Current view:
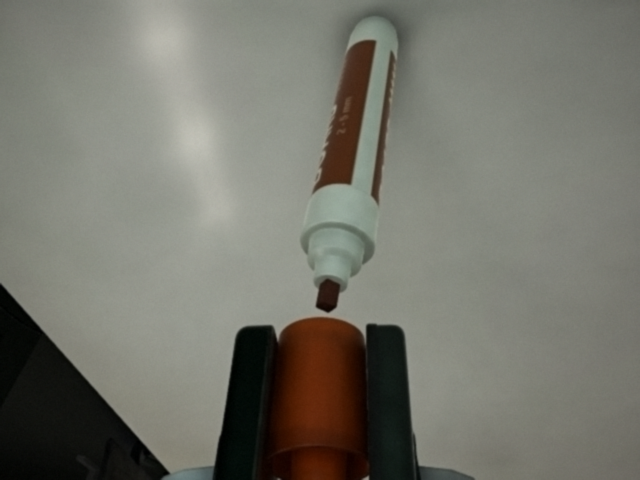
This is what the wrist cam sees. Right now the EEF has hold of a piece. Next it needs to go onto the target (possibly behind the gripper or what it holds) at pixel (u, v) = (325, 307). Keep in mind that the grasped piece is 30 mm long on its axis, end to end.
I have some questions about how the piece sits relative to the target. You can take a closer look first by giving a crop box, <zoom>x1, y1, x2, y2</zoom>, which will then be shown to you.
<zoom>200, 230, 450, 480</zoom>
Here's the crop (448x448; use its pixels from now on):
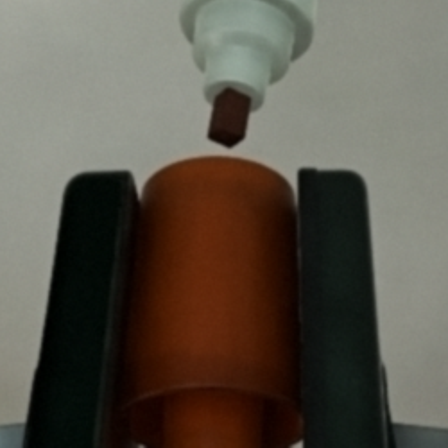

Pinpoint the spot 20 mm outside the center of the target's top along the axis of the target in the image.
[196, 297]

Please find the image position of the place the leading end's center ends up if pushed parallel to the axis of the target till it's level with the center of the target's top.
[227, 147]

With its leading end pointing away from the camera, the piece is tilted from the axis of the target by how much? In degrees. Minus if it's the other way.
4.4

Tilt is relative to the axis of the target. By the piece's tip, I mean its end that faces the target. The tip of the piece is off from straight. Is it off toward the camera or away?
away

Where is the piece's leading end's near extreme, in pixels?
[225, 154]

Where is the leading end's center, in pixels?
[218, 198]

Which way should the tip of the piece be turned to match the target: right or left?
Right

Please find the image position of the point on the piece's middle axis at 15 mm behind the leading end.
[215, 321]

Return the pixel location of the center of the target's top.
[225, 139]

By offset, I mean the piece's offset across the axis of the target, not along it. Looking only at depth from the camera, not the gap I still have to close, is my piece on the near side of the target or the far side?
It's on the far side.

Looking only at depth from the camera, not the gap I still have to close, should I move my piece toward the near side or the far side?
Toward the near side.
